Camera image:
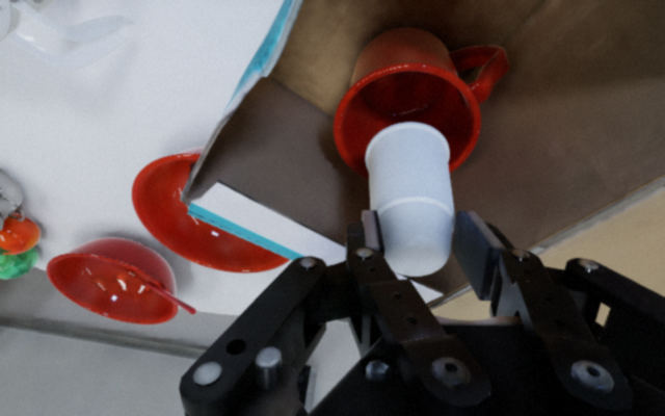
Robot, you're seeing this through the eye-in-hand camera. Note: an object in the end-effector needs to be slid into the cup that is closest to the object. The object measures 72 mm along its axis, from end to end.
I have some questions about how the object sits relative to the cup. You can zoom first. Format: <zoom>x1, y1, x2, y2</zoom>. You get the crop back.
<zoom>290, 0, 620, 330</zoom>
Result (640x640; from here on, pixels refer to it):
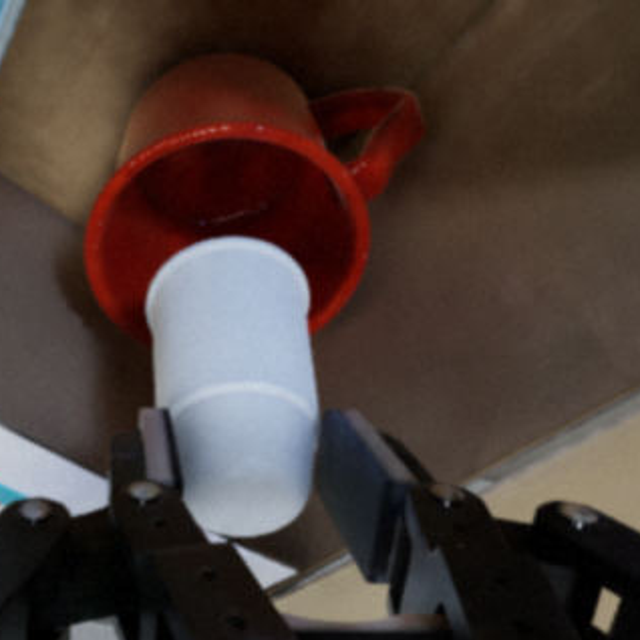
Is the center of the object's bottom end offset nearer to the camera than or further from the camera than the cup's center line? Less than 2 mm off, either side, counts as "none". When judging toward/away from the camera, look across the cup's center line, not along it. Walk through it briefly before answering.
Leading end at [225, 301], cup at [222, 261]
Gap along the axis ≈ 30.9 mm
Pushed straight in, it lands at [222, 241]
Its miss has a component of 19.3 px nearer to the camera
Scale that way ≈ 2.66 px/mm
Offset = 19.3 / 2.66 = 7.3 mm
Final answer: Nearer
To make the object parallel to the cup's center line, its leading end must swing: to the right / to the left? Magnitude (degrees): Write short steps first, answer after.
Leading end at [225, 301]
50 mm back along its center line: [236, 433]
If it were straight, that would be at [232, 430]
The difference has a component of 4.6 px to the right
At about 4.26 px/mm, that's 4.6 / 4.26 = 1.1 mm
Its rear end leans asin(1.1 / 50) = 1° that way, so its leading end points to the left
Final answer: 1° right
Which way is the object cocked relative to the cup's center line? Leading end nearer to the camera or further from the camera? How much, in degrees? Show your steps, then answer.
If it were straight, the object would be seen about 37° from end-on
It's seen about 39° from end-on
Its rear end leans 39 - 37 = 2° further from the camera, so its leading end points nearer to the camera
Final answer: 2° nearer
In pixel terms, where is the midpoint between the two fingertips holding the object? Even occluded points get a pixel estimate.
[241, 444]
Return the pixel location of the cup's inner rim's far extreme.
[227, 357]
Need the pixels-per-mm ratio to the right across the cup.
3.2
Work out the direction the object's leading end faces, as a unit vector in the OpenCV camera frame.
[0.08, -0.73, 0.68]
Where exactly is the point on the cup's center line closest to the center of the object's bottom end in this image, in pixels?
[225, 321]
